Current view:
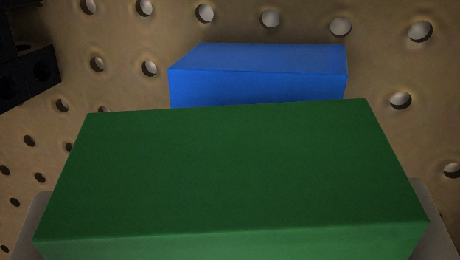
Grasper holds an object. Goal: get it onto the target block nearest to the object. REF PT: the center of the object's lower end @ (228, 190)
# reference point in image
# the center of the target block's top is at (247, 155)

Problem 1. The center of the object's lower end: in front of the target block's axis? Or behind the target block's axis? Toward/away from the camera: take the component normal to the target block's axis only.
In front
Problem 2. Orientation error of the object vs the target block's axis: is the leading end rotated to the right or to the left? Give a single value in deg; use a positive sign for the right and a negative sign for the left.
-19
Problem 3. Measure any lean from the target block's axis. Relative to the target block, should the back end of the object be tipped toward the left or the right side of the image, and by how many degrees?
Toward the left side, 19 degrees
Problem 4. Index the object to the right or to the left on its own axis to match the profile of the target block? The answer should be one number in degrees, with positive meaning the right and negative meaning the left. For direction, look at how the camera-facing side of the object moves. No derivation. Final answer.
0
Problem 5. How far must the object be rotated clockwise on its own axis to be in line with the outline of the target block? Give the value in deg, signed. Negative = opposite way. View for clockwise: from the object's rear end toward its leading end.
0
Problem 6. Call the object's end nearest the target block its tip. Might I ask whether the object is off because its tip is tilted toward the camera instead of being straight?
Yes
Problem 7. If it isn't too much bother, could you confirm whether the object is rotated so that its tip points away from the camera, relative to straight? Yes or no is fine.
No
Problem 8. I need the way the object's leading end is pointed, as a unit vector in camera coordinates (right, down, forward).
[-0.02, -0.66, 0.75]
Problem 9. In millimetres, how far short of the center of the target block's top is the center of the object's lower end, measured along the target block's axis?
25.5 mm
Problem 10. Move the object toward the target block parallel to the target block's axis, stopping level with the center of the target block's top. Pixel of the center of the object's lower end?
(248, 143)
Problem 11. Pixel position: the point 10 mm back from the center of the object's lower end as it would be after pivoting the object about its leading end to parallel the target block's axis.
(218, 215)
